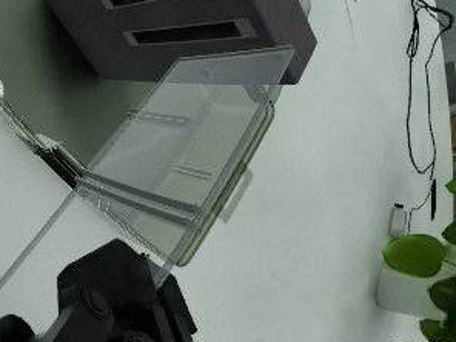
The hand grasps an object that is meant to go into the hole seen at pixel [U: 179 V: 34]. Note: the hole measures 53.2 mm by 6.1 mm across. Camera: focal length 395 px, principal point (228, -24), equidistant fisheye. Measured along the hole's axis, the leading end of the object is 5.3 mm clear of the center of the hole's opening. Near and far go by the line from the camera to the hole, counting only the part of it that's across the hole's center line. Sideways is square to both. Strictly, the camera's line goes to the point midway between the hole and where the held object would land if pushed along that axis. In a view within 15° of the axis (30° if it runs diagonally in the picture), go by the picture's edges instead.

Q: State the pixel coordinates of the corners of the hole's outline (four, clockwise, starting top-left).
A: (131, 32), (233, 21), (242, 36), (139, 44)
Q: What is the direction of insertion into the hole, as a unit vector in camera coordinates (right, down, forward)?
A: [0.46, -0.53, 0.71]
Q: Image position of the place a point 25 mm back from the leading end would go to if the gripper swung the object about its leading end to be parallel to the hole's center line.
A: (188, 112)
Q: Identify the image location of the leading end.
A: (229, 54)
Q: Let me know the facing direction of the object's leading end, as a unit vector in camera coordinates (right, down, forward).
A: [0.45, -0.54, 0.71]
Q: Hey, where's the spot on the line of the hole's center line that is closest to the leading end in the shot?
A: (171, 44)
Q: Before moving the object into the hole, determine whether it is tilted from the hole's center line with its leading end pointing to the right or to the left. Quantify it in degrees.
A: 1° left
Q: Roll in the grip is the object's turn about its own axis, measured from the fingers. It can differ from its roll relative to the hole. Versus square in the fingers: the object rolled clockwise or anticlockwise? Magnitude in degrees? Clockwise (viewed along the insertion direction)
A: 0°
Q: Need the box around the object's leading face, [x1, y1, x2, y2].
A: [177, 44, 296, 61]
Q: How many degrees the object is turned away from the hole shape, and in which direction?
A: 3° counterclockwise
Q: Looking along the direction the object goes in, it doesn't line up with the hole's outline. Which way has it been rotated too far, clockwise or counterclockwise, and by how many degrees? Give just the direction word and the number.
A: counterclockwise 3
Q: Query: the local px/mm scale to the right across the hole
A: 2.8
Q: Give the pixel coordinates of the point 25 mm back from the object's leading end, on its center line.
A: (189, 113)
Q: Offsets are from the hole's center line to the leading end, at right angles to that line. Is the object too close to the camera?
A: Yes.
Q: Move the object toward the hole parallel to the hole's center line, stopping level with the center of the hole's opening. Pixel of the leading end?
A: (237, 43)
